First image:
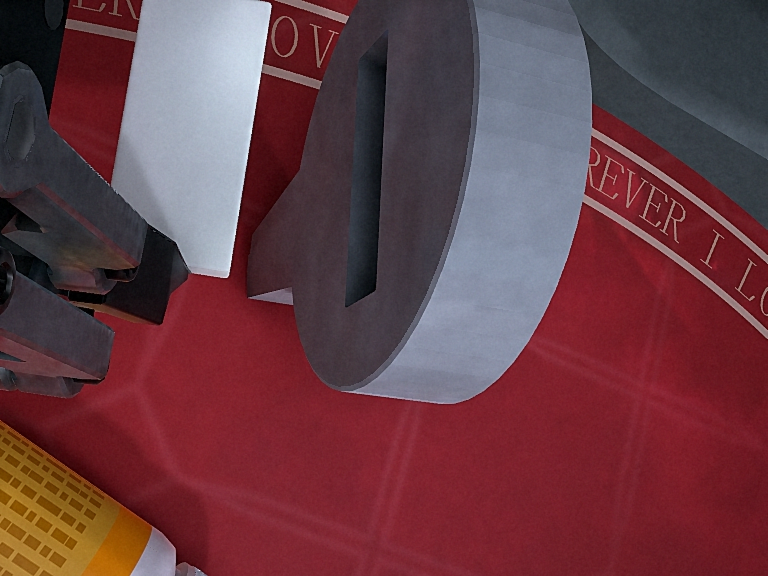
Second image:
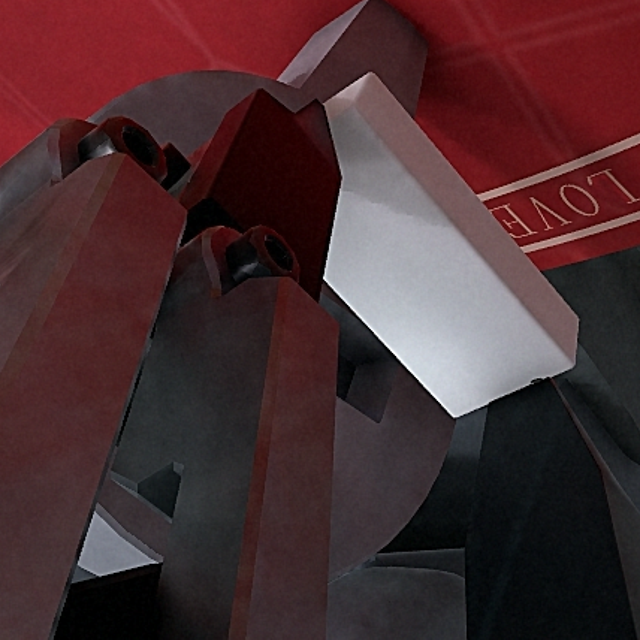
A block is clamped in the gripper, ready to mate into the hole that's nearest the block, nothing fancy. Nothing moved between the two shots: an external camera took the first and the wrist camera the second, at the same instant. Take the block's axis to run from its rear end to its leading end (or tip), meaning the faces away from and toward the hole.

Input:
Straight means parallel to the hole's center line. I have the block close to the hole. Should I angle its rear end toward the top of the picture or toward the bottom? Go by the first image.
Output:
Top
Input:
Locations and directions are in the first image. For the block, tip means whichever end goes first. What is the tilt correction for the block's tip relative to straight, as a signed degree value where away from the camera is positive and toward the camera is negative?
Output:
+14°
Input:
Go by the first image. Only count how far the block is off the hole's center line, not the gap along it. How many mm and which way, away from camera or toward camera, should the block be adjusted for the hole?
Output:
4.2 mm away from the camera.
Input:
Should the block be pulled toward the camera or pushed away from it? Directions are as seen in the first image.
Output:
pushed
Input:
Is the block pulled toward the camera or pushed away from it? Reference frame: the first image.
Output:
pulled
